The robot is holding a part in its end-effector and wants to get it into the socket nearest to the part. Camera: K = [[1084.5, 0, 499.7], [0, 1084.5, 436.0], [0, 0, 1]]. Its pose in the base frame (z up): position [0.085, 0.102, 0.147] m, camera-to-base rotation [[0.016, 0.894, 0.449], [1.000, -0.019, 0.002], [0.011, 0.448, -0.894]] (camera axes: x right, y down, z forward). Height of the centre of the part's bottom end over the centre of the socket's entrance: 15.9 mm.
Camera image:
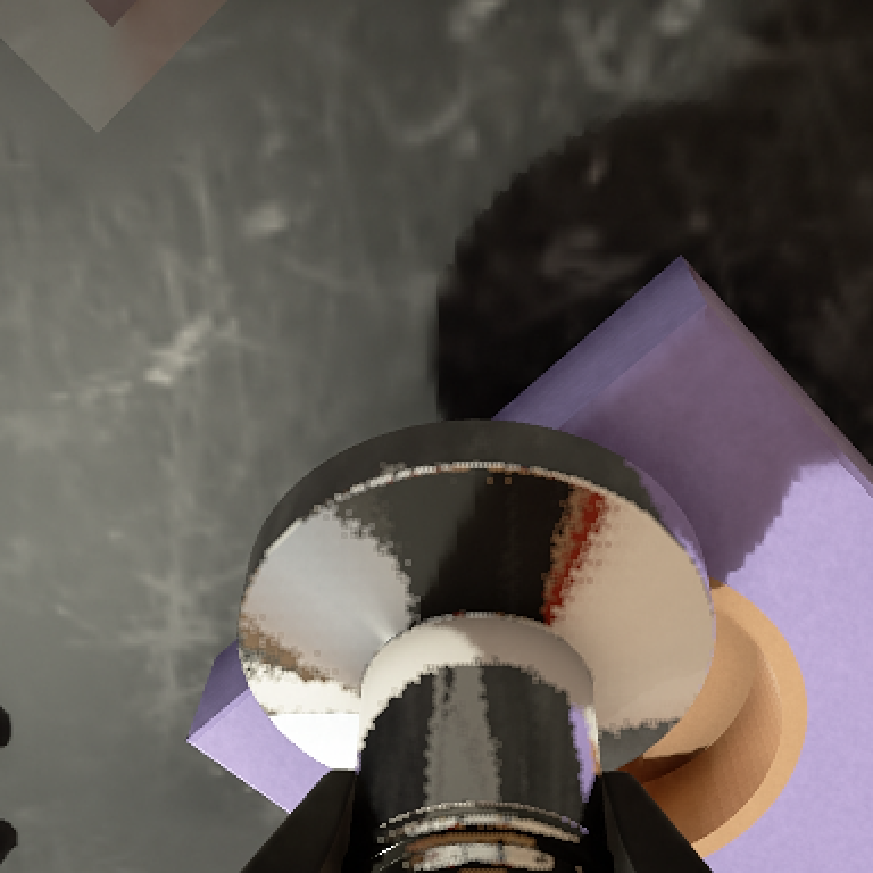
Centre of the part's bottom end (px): (477, 607)
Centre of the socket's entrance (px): (592, 734)
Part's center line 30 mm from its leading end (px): (477, 816)
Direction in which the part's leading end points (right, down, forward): [-0.02, -0.58, 0.82]
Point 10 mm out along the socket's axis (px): (598, 783)
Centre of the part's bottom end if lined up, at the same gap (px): (601, 814)
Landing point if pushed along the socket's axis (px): (478, 538)
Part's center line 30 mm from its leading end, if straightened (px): (475, 785)
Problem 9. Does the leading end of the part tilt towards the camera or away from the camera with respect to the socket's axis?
Towards
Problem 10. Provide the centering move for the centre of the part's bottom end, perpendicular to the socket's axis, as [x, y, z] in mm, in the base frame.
[35.2, 16.3, 0.0]
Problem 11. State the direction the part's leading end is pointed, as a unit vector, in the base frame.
[-0.15, 0.00, -0.99]
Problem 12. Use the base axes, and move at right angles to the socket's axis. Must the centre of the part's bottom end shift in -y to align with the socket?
No
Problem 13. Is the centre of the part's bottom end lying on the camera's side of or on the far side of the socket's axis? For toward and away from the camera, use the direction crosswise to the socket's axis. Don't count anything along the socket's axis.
Camera's side
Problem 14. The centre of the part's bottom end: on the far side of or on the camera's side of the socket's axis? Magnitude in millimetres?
Camera's side, 36.0 mm
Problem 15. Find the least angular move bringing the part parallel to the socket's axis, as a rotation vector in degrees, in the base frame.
[0, -9, 0]
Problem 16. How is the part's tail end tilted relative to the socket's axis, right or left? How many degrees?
0 degrees
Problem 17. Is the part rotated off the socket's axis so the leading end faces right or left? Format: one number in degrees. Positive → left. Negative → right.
0
